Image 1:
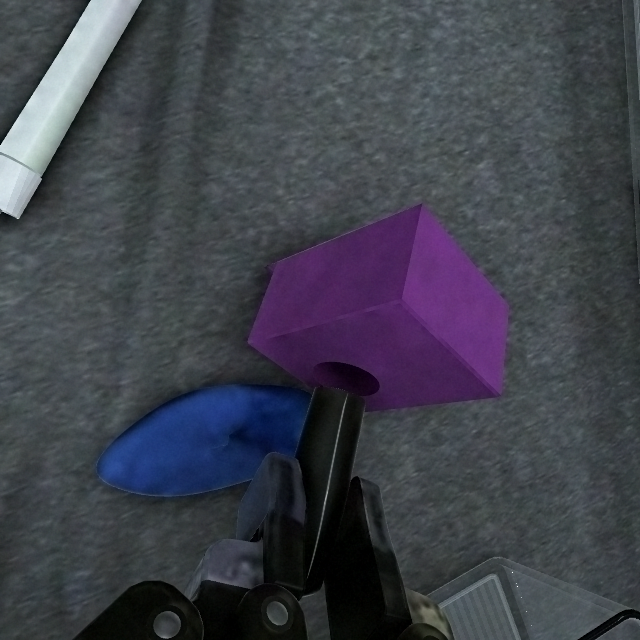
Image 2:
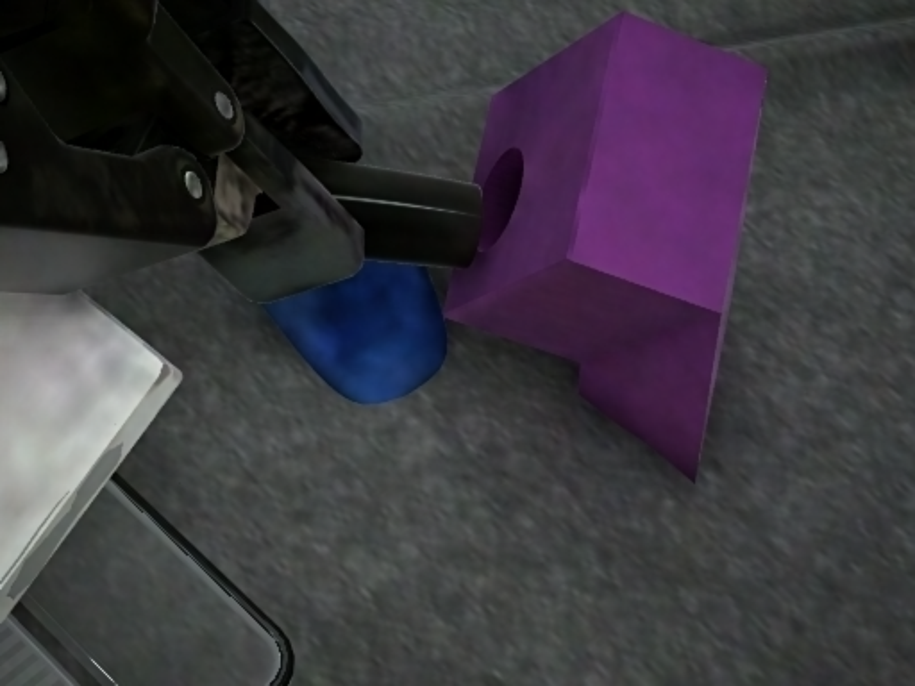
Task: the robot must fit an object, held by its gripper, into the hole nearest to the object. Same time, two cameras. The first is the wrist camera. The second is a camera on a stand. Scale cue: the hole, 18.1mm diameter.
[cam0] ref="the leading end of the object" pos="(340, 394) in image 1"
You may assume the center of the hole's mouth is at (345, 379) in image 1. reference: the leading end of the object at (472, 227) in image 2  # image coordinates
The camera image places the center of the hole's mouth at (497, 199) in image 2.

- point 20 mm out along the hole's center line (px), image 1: (326, 452)
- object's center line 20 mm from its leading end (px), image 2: (354, 211)
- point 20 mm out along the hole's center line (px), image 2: (387, 159)
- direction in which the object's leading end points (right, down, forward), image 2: [0.97, 0.12, 0.23]
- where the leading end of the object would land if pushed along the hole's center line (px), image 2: (480, 229)
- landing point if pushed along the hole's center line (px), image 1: (341, 389)

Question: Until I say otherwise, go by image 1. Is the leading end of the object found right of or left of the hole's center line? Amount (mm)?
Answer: left, 0.2 mm

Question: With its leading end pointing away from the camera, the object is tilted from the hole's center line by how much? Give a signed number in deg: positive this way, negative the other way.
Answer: -13

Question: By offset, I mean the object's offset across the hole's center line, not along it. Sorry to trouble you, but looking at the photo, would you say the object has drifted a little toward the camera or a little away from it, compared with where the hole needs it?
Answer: away

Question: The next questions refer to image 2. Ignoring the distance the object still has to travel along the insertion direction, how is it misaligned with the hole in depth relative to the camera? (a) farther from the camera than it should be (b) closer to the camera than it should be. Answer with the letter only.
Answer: a
